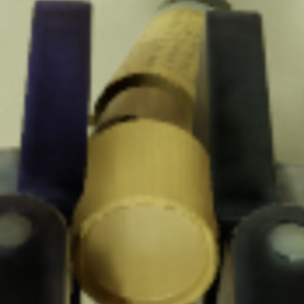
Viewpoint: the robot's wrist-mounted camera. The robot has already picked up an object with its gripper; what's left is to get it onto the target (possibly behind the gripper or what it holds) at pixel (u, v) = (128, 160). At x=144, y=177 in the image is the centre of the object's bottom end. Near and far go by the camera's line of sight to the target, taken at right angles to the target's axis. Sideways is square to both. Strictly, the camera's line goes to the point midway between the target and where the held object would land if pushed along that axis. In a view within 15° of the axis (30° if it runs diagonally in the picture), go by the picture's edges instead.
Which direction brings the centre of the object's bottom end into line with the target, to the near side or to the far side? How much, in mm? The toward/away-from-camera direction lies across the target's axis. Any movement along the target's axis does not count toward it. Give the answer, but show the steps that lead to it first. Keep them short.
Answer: Leading end at x=144, y=177, target at x=128, y=160
Gap along the axis ≈ 16.3 mm
Pushed straight on, it lands at x=166, y=131
Its miss has a component of 43.1 px to the near side
Scale that way ≈ 7.63 px/mm
Offset = 43.1 / 7.63 = 5.6 mm
So: Far side, 5.6 mm
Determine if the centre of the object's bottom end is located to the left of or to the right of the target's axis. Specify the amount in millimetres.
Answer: Right, 2.5 mm
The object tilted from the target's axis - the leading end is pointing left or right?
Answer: Left
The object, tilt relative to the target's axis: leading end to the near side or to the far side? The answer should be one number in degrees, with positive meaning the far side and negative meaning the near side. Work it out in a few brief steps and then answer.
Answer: Leading end at x=144, y=177
10 mm back along its center line: x=144, y=229
If it were straight, that would be at x=128, y=209
The difference has a component of 12.6 px to the far side
At about 8.77 px/mm, that's 12.6 / 8.77 = 1.4 mm
Its tail end leans asin(1.4 / 10) = 8° that way, so its leading end points to the near side
So: -8
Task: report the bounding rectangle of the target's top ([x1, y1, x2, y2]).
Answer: [83, 116, 175, 204]
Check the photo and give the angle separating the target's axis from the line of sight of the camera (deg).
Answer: 22 degrees
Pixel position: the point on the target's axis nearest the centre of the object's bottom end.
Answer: x=103, y=208
